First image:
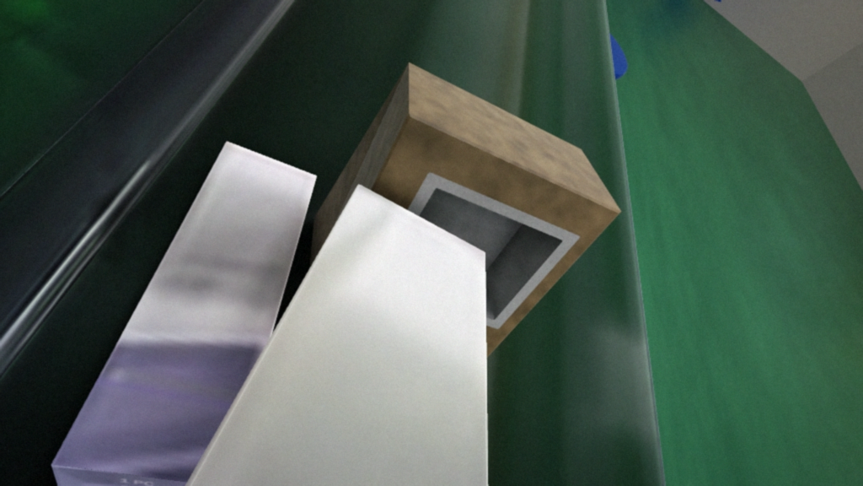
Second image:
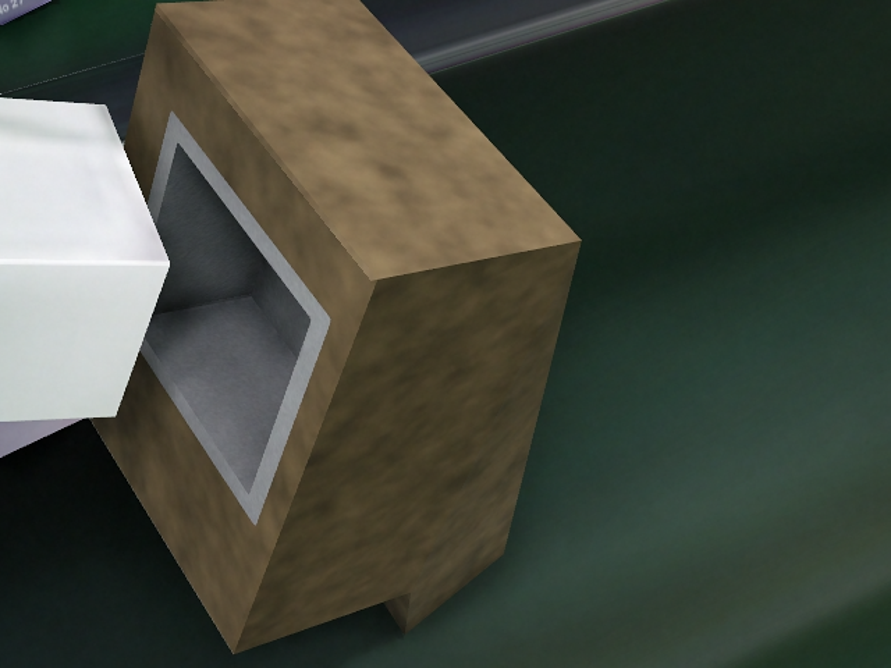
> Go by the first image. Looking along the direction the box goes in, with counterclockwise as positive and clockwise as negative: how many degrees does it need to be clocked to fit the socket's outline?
2.1°
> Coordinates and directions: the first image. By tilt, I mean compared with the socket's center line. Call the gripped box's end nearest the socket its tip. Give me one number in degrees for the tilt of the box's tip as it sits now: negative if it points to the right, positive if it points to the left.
-7.3°
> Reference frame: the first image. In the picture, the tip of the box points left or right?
right
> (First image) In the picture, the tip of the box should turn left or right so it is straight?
left
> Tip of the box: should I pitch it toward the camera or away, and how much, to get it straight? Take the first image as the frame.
Toward, 7.8°
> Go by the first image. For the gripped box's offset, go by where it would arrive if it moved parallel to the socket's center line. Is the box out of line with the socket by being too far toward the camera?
Yes
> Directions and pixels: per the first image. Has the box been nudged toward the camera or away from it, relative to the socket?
Toward it
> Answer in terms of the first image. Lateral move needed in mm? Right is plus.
27.7 mm
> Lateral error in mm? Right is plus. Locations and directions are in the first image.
-27.7 mm
